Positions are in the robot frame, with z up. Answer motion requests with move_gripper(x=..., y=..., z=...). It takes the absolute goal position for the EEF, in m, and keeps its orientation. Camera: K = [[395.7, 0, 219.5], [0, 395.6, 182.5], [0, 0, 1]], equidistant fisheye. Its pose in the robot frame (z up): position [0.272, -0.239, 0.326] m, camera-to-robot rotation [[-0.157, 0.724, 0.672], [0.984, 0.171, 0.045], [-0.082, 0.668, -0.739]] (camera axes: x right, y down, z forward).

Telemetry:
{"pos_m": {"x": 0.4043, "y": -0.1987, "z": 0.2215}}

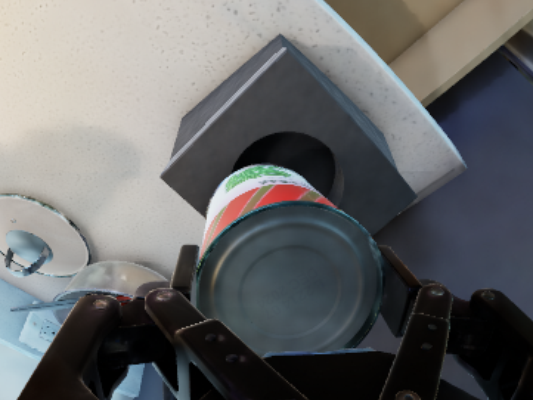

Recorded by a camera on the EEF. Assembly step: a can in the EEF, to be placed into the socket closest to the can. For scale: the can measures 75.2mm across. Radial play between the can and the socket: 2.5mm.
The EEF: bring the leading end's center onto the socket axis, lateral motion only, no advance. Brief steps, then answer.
Now at {"x": 0.4043, "y": -0.1987, "z": 0.2215}
Move by {"x": -0.0151, "y": 0.0135, "z": -0.0050}
x: 0.4043 - 0.0151 = 0.3892
y: -0.1987 + 0.0135 = -0.1852
z: 0.2215 - 0.0050 = 0.2165
Answer: move_gripper(x=0.3892, y=-0.1852, z=0.2165)
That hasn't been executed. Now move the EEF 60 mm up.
move_gripper(x=0.4043, y=-0.1987, z=0.2815)
